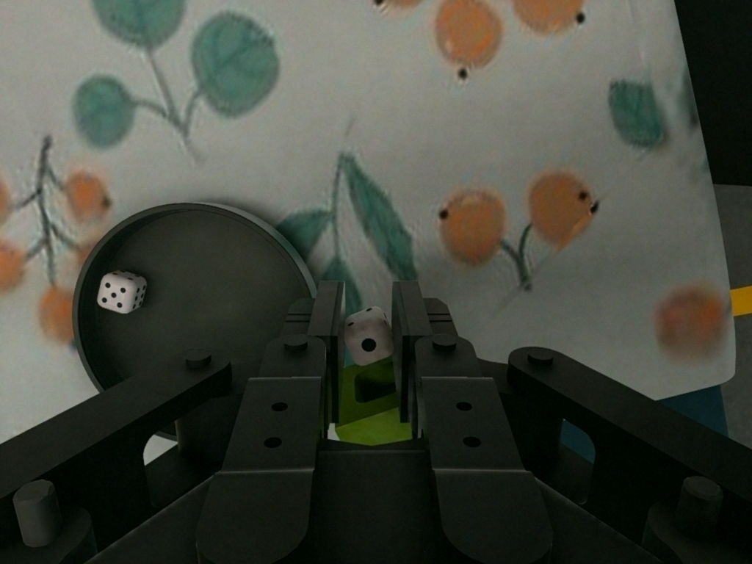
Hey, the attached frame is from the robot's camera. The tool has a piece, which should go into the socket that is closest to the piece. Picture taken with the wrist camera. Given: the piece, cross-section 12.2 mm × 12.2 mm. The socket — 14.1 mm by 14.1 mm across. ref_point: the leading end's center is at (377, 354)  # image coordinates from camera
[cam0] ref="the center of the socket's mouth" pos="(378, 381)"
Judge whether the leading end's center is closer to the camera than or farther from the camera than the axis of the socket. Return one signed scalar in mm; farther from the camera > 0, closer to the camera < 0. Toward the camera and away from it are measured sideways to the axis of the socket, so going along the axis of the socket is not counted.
2.8
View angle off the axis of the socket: 54°
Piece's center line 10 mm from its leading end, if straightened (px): (364, 326)
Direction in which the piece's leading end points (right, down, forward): [0.39, 0.87, 0.30]

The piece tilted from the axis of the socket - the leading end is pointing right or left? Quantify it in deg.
0°

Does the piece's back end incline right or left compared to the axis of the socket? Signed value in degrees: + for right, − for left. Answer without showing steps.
0
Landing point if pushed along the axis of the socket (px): (385, 371)

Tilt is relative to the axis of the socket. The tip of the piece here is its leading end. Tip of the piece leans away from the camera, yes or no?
No

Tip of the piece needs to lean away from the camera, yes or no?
Yes
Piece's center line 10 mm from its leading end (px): (363, 323)

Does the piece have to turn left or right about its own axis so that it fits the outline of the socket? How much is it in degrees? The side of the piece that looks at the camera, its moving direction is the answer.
Left, 1°
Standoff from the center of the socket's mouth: 6.4 mm
